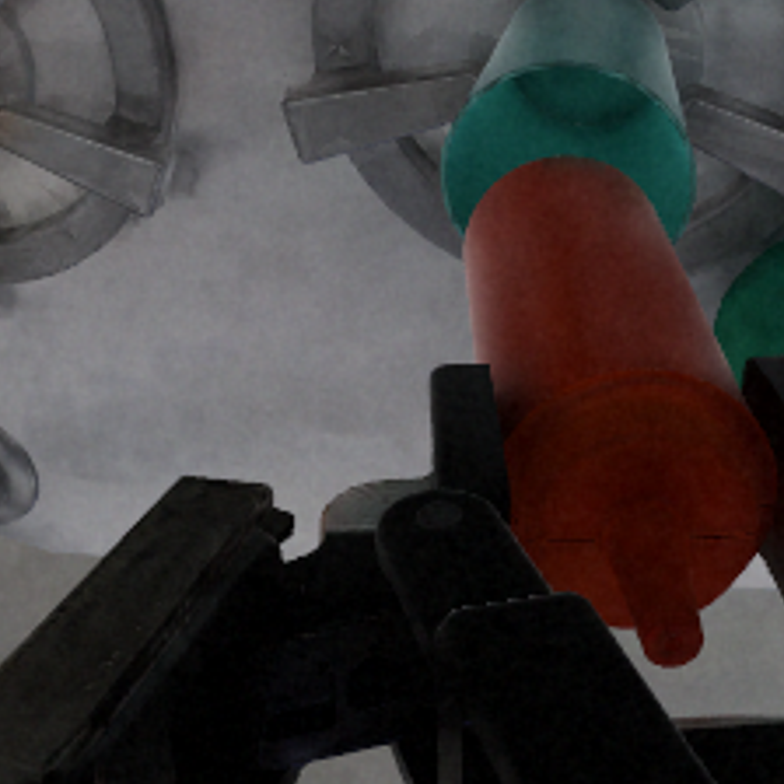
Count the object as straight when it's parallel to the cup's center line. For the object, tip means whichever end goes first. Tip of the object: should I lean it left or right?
Right.
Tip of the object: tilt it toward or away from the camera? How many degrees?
Toward, 9.5°
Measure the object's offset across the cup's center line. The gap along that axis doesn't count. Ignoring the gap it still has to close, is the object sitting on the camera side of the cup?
No
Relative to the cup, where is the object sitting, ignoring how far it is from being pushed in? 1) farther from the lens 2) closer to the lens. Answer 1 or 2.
1
